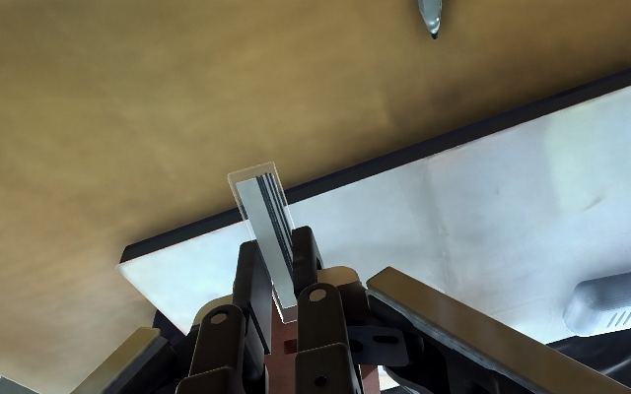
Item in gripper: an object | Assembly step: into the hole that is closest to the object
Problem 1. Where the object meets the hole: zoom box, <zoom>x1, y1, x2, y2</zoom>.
<zoom>190, 184, 400, 394</zoom>
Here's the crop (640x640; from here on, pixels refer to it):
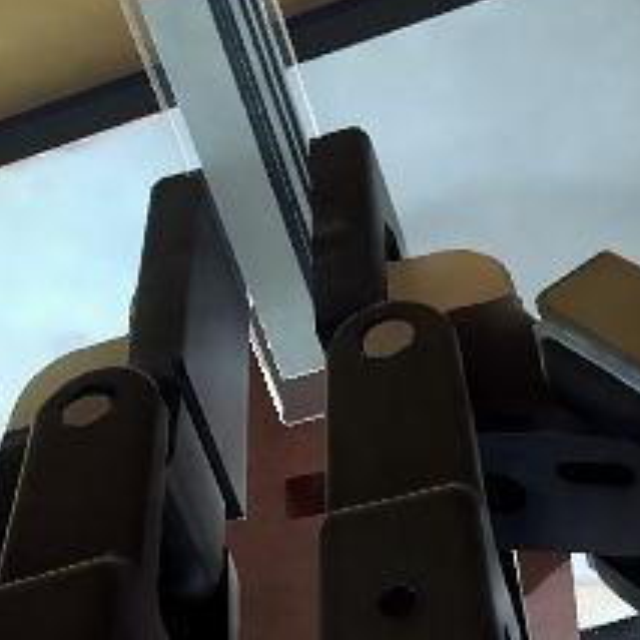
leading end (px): (342,402)
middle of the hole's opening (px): (353,485)
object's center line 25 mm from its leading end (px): (289,254)
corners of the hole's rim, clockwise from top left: (283,479), (417,451), (424,492), (286,520)
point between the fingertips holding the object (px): (280,220)
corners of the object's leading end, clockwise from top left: (283,408), (399,376), (403,396), (284,429)
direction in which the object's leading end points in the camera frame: [0.25, 0.87, 0.43]
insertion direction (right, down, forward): [0.15, 0.74, 0.65]
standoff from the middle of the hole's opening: 6.8 mm
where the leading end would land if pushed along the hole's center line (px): (351,430)
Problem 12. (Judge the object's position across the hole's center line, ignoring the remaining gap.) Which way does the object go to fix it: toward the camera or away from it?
Toward the camera, 8.0 mm.
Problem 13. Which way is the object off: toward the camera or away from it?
Away from the camera, 8.0 mm.
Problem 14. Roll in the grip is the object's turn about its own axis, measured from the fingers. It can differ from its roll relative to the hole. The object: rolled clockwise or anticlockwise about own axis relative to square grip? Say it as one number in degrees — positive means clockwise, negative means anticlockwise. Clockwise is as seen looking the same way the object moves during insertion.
-1.8
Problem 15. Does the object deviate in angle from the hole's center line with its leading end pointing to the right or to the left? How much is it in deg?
1.7 deg right
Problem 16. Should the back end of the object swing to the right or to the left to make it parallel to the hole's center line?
right
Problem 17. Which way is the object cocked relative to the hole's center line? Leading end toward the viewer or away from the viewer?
toward
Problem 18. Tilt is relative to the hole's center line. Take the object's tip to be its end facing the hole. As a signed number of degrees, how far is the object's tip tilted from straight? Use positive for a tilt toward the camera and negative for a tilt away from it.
+15.7°
